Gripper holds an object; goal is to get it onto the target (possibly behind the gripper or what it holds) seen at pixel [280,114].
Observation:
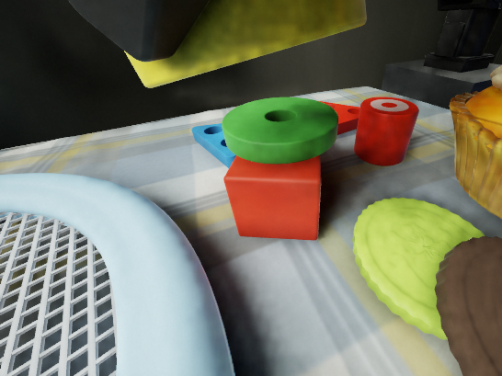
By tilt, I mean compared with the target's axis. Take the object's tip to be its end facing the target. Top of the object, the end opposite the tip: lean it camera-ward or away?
Camera-ward

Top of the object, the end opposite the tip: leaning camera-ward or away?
Away

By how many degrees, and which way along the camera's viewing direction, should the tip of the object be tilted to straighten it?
7° away from the camera

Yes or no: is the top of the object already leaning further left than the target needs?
yes

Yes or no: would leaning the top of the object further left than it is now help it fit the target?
no

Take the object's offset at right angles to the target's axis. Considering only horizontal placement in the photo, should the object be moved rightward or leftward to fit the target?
It should be moved rightward.

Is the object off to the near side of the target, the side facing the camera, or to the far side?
near

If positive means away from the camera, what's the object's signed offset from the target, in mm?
-26.4 mm

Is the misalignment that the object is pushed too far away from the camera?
No
